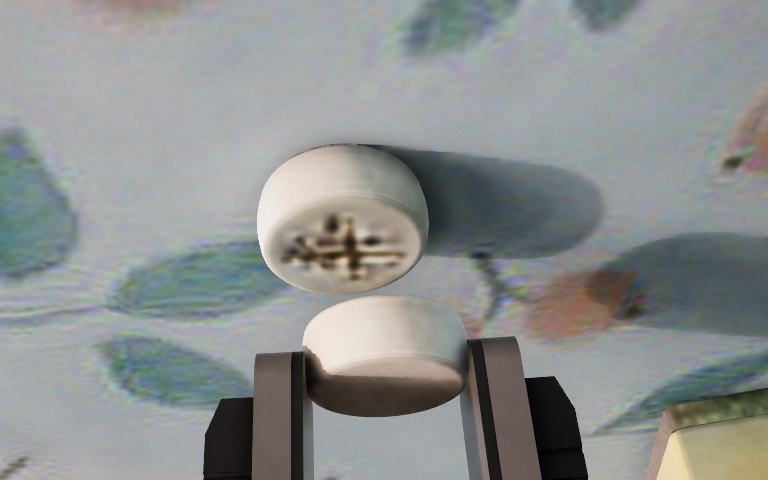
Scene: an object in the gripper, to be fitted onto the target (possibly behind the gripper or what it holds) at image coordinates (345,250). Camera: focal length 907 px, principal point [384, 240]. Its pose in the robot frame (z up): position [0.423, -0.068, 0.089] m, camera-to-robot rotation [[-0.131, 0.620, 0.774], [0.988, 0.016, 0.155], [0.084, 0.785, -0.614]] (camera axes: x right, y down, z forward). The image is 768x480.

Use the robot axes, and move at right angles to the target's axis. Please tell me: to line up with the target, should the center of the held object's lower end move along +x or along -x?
-x
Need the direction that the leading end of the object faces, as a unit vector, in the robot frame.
[-0.13, -0.01, -0.99]
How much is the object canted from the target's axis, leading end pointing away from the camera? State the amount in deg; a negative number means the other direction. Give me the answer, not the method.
-7
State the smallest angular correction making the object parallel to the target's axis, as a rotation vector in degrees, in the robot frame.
[0, -7, 0]
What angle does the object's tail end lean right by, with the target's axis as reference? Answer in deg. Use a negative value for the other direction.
-1
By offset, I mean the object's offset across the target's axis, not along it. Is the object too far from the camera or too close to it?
Too far from the camera, by 13 mm.
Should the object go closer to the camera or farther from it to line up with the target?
Closer
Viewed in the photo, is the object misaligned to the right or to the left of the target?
Right
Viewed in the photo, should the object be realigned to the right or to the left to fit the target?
Left
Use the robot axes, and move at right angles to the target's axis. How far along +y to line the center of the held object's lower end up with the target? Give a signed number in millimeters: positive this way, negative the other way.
-7
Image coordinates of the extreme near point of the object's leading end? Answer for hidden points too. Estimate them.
[381, 290]
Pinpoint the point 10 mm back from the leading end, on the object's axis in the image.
[388, 390]
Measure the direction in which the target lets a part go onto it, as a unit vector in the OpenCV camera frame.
[-0.08, -0.78, 0.61]
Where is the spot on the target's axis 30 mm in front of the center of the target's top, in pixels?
[359, 444]
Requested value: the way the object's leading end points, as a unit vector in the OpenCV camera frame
[-0.07, -0.86, 0.51]
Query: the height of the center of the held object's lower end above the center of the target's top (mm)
5 mm
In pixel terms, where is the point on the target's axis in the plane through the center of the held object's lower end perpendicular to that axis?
[347, 280]
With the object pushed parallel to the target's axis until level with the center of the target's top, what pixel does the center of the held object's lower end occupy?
[380, 298]
